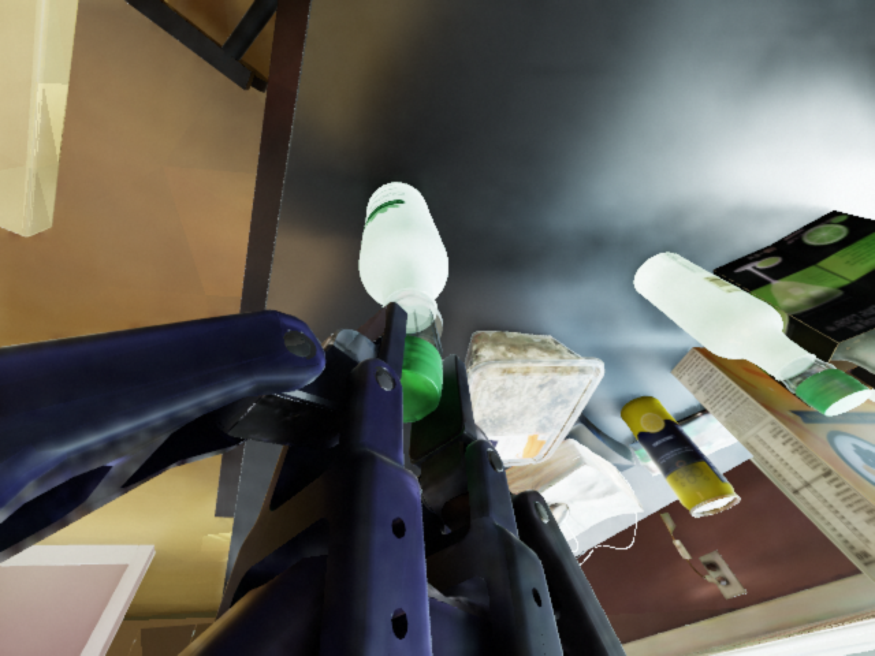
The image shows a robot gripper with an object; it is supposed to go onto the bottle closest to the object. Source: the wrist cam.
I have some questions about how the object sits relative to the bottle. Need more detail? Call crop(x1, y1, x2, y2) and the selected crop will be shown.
crop(330, 280, 470, 420)
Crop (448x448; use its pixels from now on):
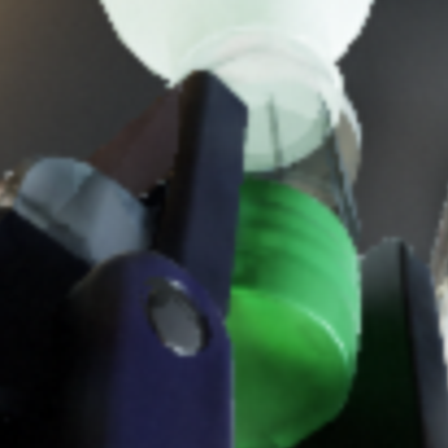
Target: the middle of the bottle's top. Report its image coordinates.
[273, 236]
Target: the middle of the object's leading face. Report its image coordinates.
[244, 263]
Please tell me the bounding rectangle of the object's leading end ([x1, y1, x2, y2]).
[132, 171, 357, 344]
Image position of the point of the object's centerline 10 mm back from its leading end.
[235, 326]
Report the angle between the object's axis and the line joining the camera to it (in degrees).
41.1°
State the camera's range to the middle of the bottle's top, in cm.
11.5 cm
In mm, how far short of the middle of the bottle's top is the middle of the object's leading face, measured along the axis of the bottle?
4.1 mm
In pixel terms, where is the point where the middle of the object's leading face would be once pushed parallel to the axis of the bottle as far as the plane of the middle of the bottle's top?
[242, 238]
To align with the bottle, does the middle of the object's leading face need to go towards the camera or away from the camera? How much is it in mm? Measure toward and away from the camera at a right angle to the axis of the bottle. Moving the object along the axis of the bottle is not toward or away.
Away, 0.2 mm
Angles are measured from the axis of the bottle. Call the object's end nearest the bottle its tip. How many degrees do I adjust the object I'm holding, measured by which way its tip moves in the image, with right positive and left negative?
-8.4°
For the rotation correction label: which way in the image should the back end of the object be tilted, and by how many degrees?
Right, 8.4°
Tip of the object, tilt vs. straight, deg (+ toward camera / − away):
-4.0°
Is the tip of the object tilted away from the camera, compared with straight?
Yes
